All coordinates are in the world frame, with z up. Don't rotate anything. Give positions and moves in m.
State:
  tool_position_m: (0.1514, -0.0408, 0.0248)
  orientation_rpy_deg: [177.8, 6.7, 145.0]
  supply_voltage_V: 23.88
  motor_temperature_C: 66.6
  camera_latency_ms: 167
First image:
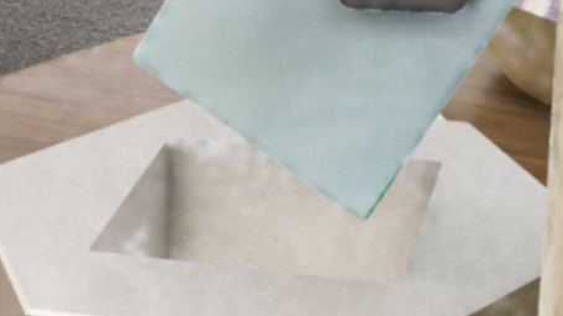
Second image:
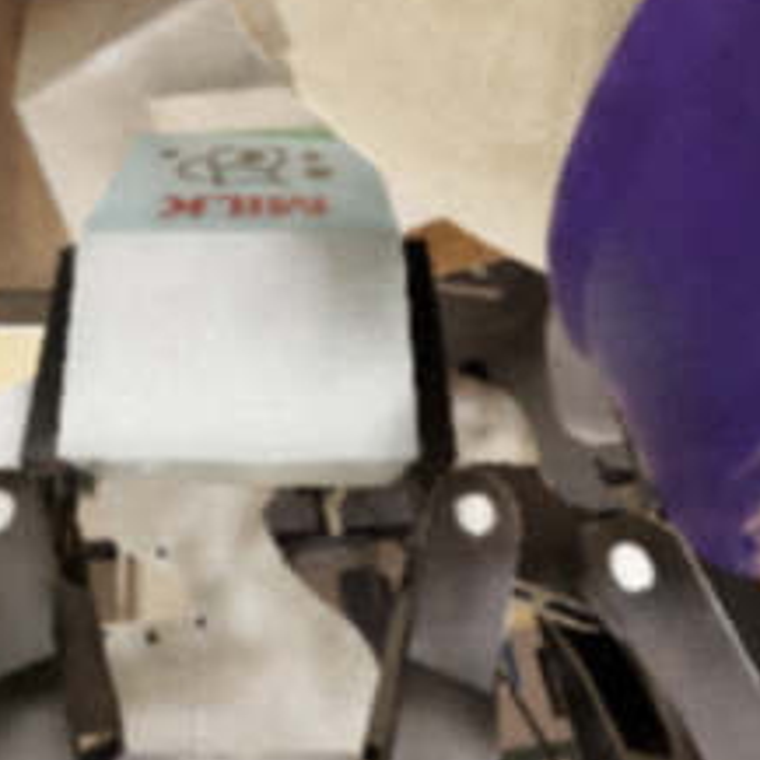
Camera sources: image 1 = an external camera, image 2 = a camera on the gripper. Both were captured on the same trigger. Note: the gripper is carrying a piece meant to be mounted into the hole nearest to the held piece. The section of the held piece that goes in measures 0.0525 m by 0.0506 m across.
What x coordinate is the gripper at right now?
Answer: 0.1514 m
